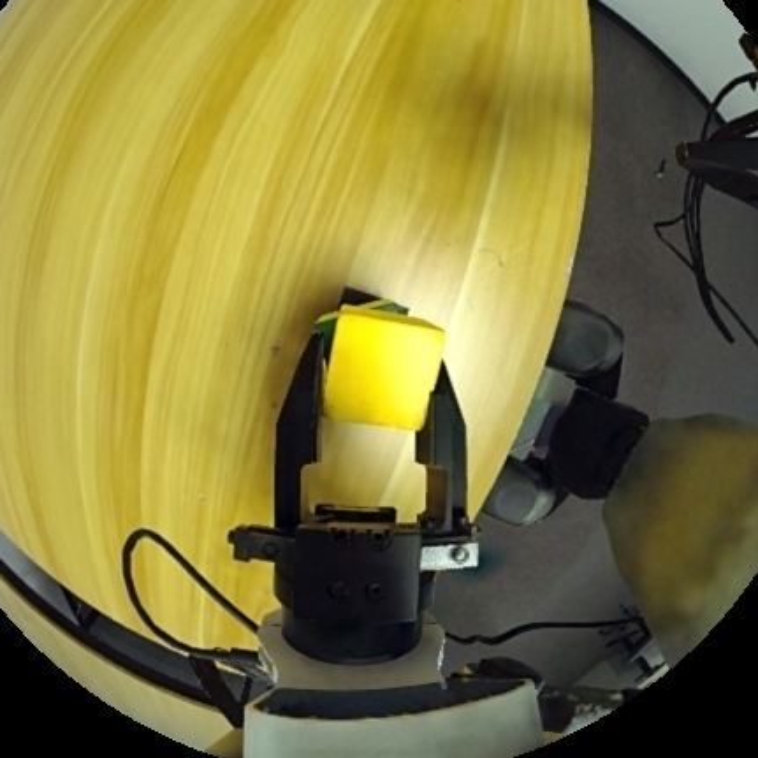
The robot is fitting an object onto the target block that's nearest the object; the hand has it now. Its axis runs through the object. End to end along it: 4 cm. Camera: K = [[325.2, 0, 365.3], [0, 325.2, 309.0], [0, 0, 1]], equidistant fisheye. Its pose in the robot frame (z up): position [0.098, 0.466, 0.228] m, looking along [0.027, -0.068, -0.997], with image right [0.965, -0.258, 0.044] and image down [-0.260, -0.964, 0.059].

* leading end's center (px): (375, 352)
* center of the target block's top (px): (366, 353)
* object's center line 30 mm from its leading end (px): (381, 368)
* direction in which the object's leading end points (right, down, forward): [-0.04, -0.07, 1.00]
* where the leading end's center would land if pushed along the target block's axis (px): (375, 352)
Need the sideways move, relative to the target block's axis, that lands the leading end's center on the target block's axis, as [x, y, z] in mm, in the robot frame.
[-4.2, 0.5, 0.0]
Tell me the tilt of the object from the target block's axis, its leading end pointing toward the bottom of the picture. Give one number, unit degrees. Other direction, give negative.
-1
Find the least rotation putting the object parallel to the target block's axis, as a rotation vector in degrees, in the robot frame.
[-1, 0, 0]
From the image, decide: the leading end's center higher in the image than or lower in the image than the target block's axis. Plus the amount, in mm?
higher, 0.6 mm
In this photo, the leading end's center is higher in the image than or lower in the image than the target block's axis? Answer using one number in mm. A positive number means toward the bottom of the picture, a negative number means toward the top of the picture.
-0.6
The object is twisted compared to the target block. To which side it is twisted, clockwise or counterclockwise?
Clockwise
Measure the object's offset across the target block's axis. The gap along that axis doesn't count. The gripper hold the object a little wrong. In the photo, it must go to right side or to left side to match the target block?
Left side
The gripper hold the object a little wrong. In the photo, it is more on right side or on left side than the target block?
Right side
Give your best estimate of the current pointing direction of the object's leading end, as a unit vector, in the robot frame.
[0.01, 0.01, -1.00]
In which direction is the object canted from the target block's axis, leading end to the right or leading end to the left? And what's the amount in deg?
0°
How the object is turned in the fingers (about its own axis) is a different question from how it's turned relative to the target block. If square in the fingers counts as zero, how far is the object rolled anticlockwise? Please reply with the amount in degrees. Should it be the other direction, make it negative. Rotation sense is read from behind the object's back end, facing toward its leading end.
-7
